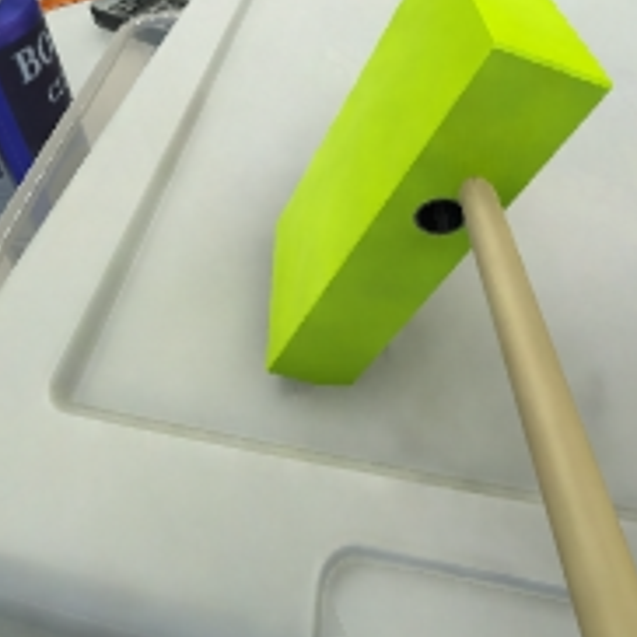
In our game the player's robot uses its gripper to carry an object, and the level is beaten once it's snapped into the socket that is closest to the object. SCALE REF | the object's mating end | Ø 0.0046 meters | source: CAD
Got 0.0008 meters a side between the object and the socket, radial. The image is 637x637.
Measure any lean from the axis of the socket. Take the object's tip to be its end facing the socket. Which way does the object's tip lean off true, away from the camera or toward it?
Away
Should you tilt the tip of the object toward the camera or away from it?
toward
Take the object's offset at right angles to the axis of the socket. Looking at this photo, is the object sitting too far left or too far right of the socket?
It's sitting too far right.
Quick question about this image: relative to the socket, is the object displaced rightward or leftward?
It's displaced rightward.
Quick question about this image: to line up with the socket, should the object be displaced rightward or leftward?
It should be displaced leftward.
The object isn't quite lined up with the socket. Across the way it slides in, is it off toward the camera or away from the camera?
toward
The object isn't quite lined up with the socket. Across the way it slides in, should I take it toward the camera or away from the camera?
away
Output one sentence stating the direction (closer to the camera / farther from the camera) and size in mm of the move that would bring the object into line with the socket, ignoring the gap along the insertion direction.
Move it 6.1 mm farther from the camera.
